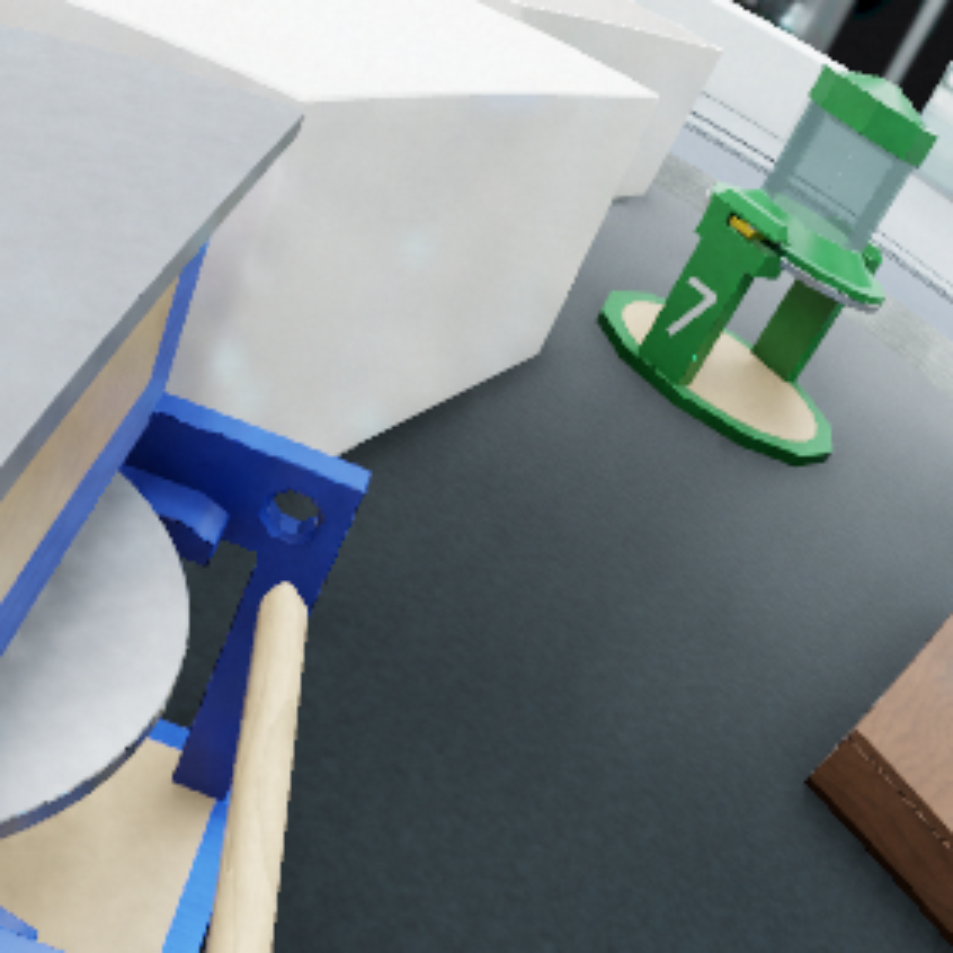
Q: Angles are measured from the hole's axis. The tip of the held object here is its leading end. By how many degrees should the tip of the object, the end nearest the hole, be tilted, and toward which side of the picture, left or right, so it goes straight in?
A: 8° to the right
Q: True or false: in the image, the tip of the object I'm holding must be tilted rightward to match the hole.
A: True
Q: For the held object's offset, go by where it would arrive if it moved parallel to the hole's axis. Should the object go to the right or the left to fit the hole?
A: It should go to the left.
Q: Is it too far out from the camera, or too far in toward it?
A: Too far out from the camera, 2.2 mm.
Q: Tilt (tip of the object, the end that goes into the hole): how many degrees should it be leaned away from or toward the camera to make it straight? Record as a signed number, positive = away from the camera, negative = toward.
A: -3°
